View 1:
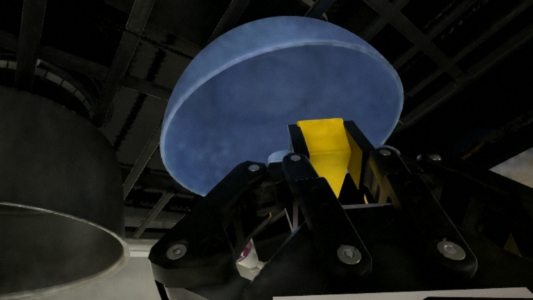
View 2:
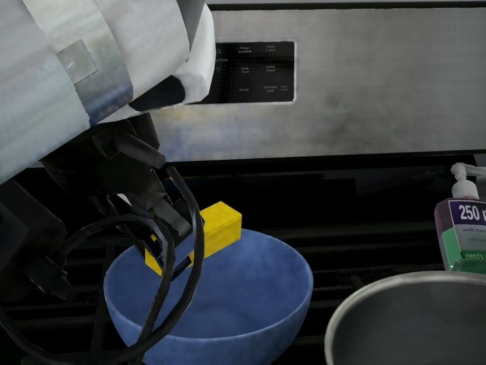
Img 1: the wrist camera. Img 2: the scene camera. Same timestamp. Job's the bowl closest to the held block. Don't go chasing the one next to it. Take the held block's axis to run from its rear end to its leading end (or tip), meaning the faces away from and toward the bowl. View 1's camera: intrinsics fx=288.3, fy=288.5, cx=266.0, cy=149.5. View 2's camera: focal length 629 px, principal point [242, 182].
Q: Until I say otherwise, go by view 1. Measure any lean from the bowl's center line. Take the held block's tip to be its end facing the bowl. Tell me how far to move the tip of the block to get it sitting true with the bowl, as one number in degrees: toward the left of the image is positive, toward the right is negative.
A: 6°
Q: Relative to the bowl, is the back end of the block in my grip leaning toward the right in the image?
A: No
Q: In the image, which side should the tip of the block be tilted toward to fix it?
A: Left
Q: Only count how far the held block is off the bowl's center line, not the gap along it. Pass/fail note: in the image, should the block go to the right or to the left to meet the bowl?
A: To the left
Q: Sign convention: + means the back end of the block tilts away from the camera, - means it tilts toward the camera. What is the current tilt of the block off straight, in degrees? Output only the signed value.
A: -5
